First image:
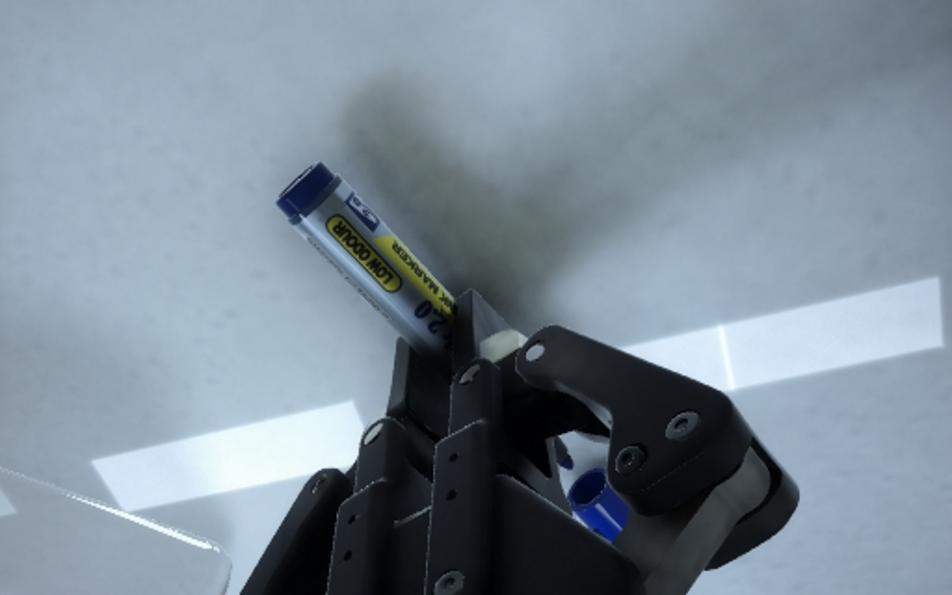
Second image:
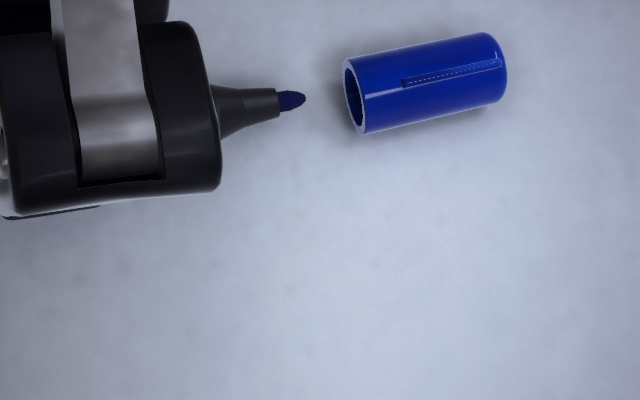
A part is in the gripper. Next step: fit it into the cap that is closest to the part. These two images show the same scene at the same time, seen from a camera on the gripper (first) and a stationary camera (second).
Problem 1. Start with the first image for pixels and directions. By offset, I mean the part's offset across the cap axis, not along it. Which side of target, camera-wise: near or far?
Near.
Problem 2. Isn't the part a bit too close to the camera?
Yes
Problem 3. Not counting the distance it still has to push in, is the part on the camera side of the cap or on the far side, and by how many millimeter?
On the camera side, 2.4 mm.
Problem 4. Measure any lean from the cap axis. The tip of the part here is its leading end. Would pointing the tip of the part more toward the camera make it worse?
No
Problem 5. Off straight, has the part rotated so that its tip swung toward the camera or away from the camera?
Away from the camera
